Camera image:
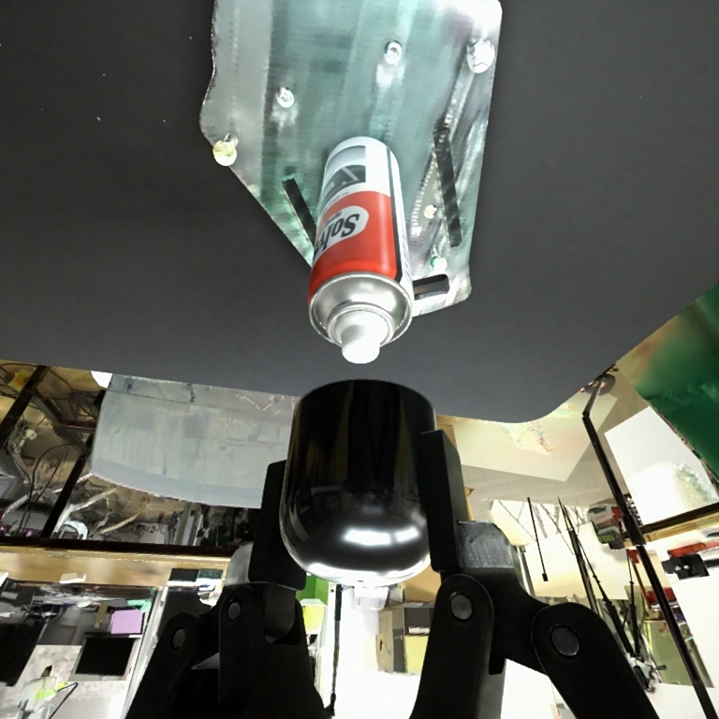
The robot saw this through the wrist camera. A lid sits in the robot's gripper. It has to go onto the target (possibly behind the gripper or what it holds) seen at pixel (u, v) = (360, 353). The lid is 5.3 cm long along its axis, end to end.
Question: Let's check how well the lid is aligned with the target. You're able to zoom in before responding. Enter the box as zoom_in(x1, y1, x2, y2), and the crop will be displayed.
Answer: zoom_in(210, 270, 510, 570)
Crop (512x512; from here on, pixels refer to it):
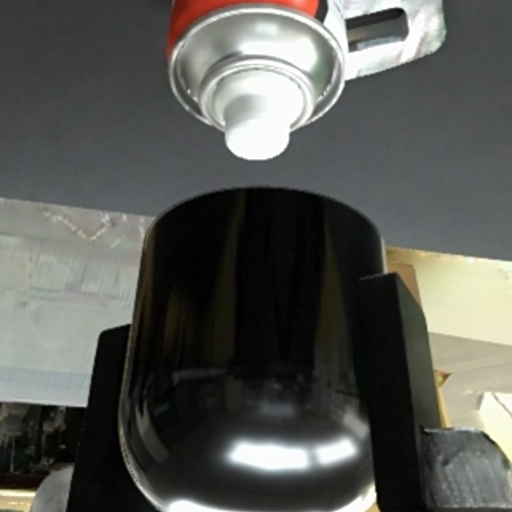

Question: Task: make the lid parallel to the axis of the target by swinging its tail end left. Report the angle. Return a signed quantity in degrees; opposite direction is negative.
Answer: -1

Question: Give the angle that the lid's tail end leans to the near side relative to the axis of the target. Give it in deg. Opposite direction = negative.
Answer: 1

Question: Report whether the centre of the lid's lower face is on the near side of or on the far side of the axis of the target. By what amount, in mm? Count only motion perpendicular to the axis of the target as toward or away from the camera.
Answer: Near side, 5 mm
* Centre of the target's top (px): (256, 142)
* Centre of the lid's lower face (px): (263, 255)
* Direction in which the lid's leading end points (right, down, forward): [0.03, -0.77, 0.63]
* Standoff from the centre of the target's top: 36 mm
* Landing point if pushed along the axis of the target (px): (263, 131)
